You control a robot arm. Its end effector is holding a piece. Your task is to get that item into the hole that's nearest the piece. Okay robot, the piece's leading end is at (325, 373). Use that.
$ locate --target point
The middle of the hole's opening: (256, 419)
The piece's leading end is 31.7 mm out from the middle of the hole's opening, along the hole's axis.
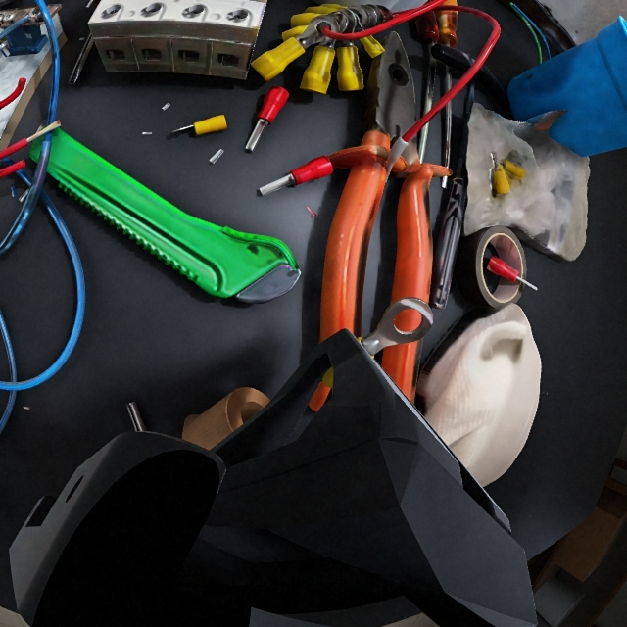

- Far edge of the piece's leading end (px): (330, 370)
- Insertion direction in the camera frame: [-0.72, 0.56, 0.41]

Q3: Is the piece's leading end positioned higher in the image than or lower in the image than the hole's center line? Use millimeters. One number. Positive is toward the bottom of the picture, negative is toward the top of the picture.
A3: -0.9

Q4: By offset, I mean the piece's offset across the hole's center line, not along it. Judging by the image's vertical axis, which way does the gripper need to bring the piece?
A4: Down

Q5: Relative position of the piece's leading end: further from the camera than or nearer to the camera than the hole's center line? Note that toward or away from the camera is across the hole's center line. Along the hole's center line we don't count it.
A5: Further

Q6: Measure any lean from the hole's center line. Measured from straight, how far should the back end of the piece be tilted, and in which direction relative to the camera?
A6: 3°, toward the camera

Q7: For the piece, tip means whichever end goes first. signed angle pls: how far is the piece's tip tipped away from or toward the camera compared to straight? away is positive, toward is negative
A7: -3°
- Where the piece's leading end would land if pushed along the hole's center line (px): (269, 408)
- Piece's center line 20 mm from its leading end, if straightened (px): (367, 345)
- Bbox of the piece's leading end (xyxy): [314, 359, 335, 388]
